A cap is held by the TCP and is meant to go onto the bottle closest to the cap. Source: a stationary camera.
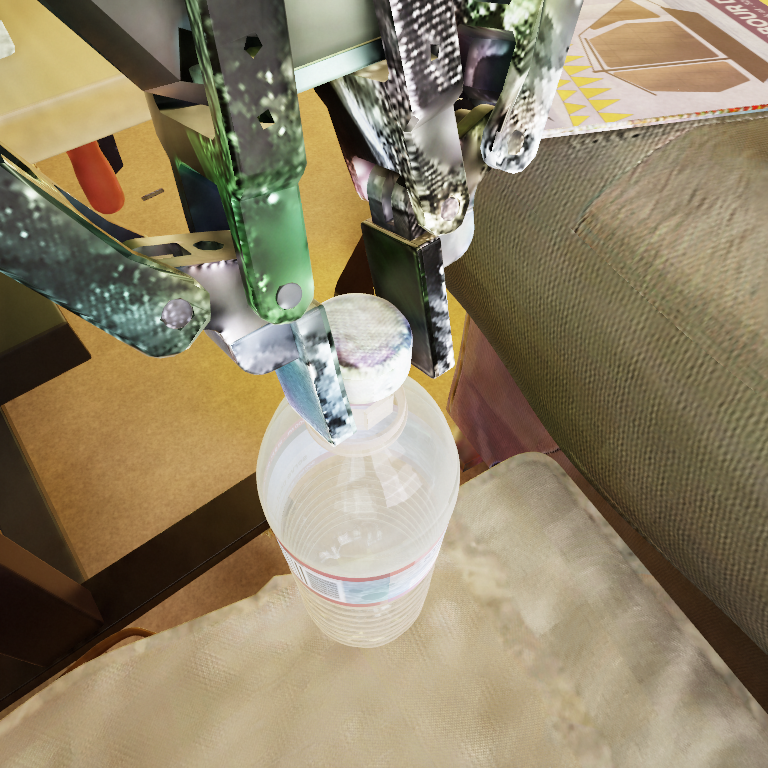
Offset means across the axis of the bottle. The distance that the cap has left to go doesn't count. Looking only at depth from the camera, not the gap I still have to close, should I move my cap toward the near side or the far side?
Toward the near side.

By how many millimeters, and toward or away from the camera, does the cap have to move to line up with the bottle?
4.2 mm toward the camera.

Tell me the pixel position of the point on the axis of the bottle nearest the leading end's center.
(353, 372)

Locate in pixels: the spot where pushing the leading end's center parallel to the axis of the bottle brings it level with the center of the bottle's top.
(357, 365)

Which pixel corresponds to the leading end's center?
(357, 358)

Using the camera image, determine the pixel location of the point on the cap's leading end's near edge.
(359, 404)

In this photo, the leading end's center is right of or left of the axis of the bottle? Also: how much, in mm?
0.9 mm right

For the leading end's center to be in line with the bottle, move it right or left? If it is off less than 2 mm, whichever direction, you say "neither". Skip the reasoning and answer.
neither

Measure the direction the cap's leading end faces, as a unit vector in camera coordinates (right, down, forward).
[-0.04, 0.55, 0.83]

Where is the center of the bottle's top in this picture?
(354, 379)
